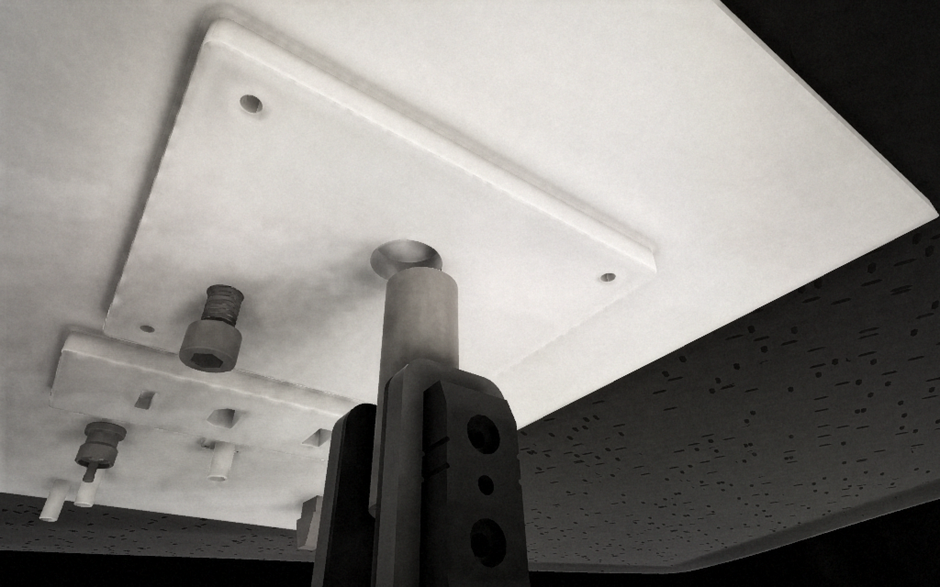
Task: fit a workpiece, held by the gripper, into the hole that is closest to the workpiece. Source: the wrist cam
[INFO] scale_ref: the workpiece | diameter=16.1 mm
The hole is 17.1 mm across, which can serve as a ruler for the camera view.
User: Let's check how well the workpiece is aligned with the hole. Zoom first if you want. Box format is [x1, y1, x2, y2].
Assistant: [280, 150, 530, 400]
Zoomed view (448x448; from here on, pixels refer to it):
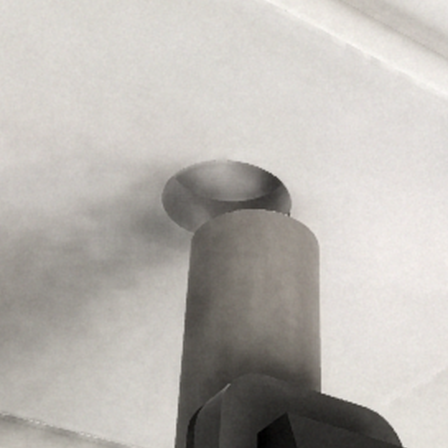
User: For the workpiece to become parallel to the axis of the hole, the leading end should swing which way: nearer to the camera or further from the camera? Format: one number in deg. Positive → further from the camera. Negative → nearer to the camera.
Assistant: 0
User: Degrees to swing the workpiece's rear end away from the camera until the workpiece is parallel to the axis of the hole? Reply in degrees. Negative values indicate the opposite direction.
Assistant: 0
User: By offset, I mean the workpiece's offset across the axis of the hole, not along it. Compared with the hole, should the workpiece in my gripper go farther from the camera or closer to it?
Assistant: It should go farther from the camera.
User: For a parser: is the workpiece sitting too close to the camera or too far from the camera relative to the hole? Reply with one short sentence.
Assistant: It is too close to the camera.
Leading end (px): [255, 246]
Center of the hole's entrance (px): [226, 203]
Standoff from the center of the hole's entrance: 11 mm
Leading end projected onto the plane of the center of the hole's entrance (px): [257, 181]
